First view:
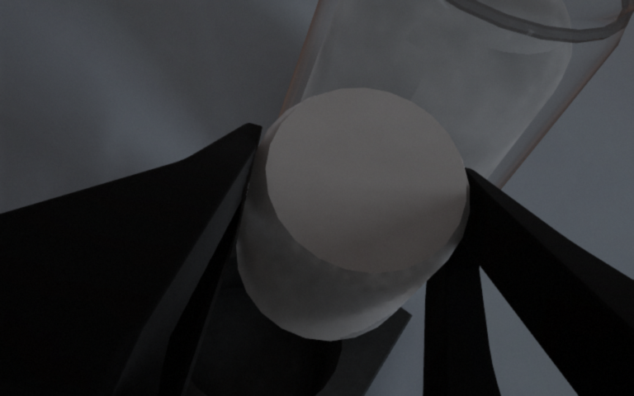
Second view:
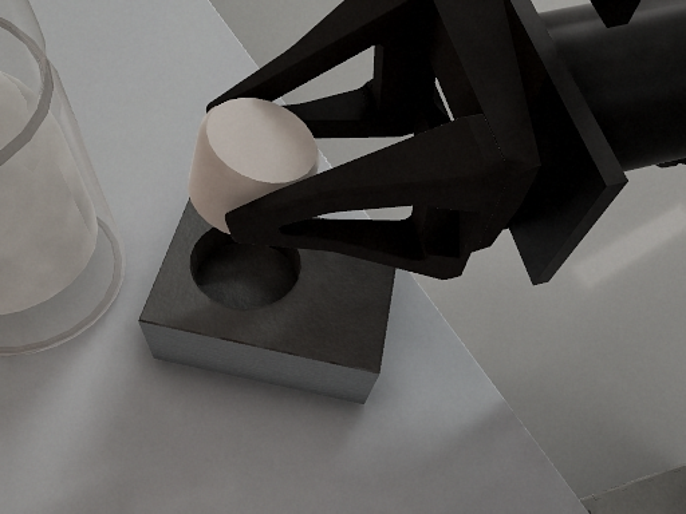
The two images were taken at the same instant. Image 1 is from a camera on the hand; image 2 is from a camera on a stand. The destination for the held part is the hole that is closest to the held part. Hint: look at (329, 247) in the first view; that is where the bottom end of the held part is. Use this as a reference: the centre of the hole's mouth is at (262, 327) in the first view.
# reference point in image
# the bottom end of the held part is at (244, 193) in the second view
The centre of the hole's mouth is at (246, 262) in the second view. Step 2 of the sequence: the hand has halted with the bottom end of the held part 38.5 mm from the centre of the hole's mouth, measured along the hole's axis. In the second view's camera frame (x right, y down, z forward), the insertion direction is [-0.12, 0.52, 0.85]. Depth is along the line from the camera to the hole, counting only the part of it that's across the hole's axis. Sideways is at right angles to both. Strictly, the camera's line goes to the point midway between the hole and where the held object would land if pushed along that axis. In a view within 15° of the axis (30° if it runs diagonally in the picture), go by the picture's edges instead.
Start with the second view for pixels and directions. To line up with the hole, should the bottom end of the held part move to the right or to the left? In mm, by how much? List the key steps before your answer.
Leading end at (244, 193), hole at (246, 262)
Gap along the axis ≈ 38.5 mm
Pushed straight in, it lands at (246, 252)
Its miss has a component of 0.7 px to the right
Scale that way ≈ 2.55 px/mm
Offset = 0.7 / 2.55 = 0.3 mm
Final answer: Left, 0.3 mm
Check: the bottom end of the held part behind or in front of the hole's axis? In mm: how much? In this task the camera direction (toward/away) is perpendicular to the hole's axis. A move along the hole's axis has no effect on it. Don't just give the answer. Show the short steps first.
The second view: leading end at (244, 193), hole at (246, 262)
The first view: leading end at (329, 247), hole at (262, 327)
Let g be the gap along the axis, d the offset away from the second view's camera, and s the offset to the right in the second view
s ≈ 0.3 mm
In the second view it looks 23.6 mm out along the axis: 0.51 g + 0.86 d = 23.6
In the first view it looks 4.6 mm across the axis (right is positive): 0.99 d + 0.1 s = 4.6
Solving: g = 38.5 mm, d = 4.6 mm
Final answer: Behind, 4.6 mm
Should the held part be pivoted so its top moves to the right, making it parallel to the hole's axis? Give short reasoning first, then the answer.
Leading end at (244, 193)
20 mm back along its center line: (258, 157)
If it were straight, that would be at (242, 154)
The difference has a component of 14.9 px to the right
At about 3.23 px/mm, that's 14.9 / 3.23 = 4.6 mm
Its top leans asin(4.6 / 20) = 13° that way, so its leading end points to the left
Final answer: No
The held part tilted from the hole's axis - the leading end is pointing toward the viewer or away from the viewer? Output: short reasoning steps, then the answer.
Leading end at (244, 193)
20 mm back along its center line: (258, 157)
If it were straight, that would be at (242, 154)
The difference has a component of 2.2 px toward the viewer
At about 2.44 px/mm, that's 2.2 / 2.44 = 0.9 mm
Its top leans asin(0.9 / 20) = 3° that way, so its leading end points away from the viewer
Final answer: Away
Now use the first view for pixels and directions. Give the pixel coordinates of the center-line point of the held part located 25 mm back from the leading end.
(361, 187)
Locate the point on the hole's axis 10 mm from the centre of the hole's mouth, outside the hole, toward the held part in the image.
(272, 307)
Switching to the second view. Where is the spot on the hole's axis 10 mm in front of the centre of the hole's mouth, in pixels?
(245, 248)
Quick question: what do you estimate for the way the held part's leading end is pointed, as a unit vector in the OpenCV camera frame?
[-0.35, 0.47, 0.81]
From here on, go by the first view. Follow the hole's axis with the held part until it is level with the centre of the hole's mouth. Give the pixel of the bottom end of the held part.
(279, 335)
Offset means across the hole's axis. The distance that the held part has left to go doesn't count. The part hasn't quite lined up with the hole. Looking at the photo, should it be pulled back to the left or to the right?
It should be pulled back to the left.
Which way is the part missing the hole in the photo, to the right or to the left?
It's missing it to the right.
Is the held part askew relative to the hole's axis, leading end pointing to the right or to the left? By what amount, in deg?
Right, 1°
